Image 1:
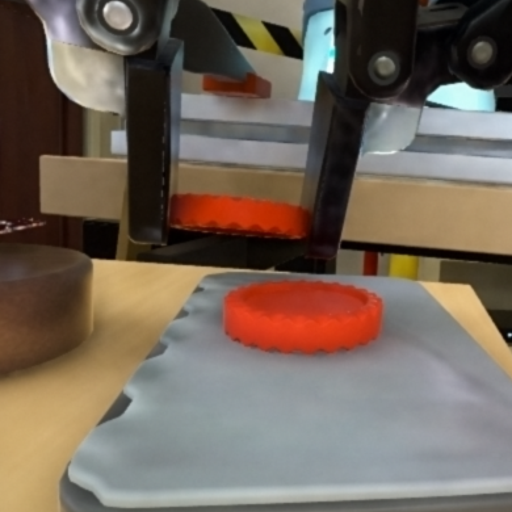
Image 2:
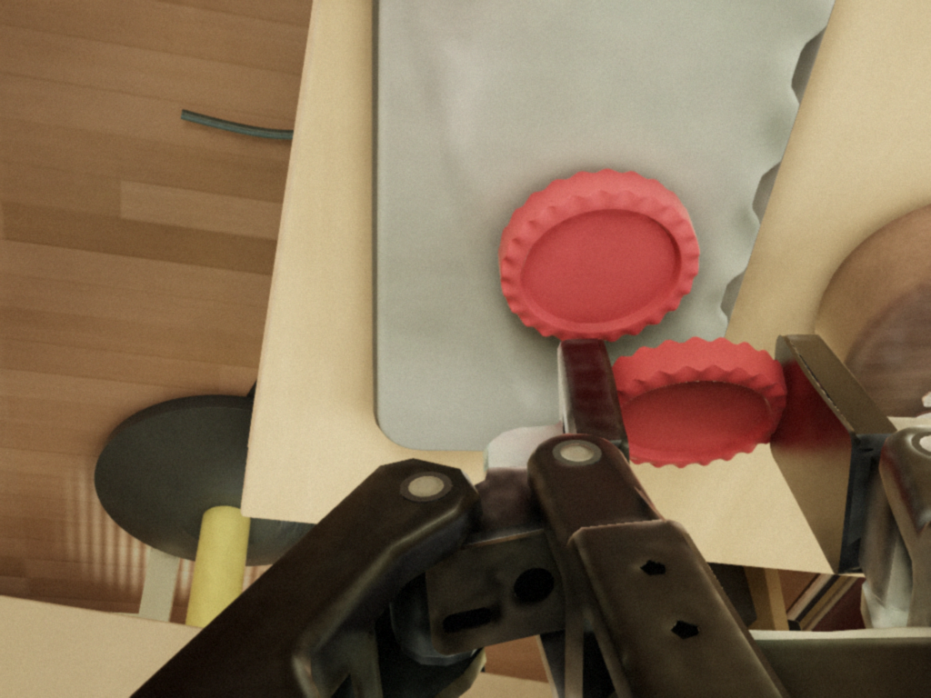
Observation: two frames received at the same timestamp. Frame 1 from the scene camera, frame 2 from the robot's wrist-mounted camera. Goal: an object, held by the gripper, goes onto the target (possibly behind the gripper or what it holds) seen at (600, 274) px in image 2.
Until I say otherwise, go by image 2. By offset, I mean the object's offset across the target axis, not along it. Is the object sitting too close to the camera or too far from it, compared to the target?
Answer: Too far

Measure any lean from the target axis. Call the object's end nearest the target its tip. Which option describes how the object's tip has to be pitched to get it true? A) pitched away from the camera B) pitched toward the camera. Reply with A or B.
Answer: A

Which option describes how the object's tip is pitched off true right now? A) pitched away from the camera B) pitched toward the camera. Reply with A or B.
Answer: B

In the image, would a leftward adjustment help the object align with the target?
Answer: Yes

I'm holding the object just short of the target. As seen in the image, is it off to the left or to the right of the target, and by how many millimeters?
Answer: To the right, 8.7 mm

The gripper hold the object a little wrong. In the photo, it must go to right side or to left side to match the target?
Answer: Left side

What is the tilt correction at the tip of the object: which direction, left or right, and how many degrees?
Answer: Left, 5.9°

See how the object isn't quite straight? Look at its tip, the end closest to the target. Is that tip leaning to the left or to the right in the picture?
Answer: Right
